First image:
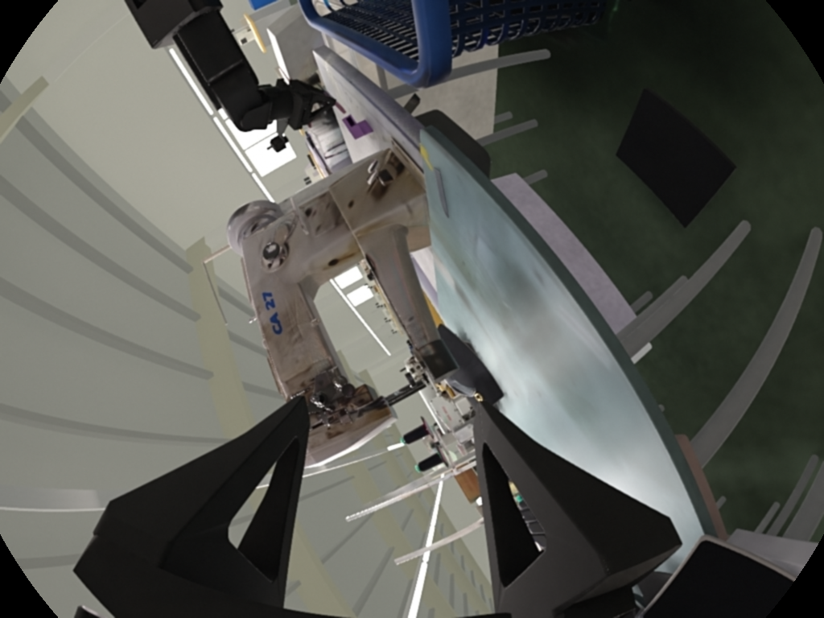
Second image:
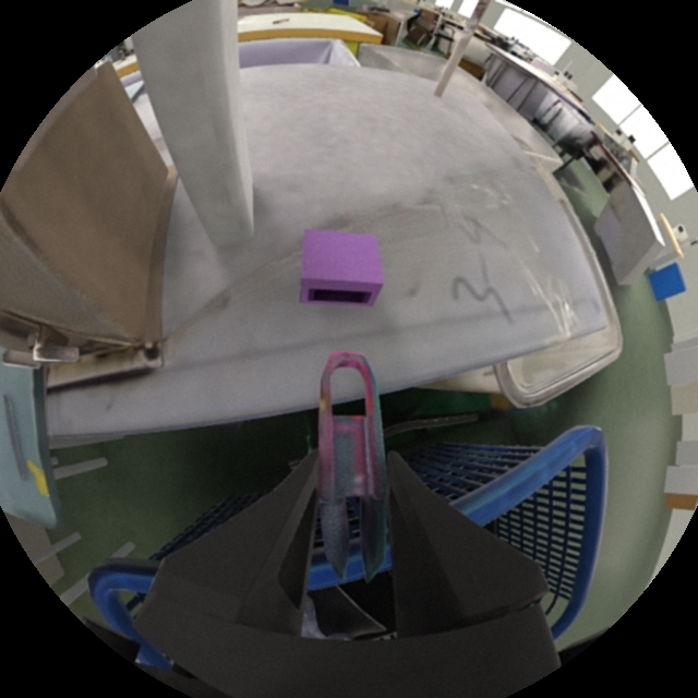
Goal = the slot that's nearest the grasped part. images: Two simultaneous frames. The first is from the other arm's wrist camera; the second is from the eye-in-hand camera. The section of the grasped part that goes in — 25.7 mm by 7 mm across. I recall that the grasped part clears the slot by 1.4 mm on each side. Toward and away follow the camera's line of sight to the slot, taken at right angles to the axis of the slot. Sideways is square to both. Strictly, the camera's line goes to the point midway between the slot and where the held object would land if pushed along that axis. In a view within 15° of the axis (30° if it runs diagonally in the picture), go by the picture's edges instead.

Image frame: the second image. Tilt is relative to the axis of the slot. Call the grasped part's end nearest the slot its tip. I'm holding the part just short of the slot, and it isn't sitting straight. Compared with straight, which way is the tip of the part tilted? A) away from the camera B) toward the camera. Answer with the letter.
A
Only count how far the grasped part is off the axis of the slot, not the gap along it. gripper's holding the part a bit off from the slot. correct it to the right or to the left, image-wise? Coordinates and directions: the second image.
to the left
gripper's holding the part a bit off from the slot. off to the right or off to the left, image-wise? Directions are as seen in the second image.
to the right
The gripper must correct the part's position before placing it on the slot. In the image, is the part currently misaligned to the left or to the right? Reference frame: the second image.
To the right
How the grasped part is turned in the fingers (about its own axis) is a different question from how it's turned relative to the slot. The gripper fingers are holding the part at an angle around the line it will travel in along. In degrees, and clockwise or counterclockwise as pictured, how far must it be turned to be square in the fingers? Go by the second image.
9 degrees, counterclockwise
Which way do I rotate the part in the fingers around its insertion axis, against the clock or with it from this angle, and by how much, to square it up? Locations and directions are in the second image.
Against the clock, 9°
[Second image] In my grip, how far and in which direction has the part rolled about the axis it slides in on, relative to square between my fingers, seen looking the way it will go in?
9° clockwise
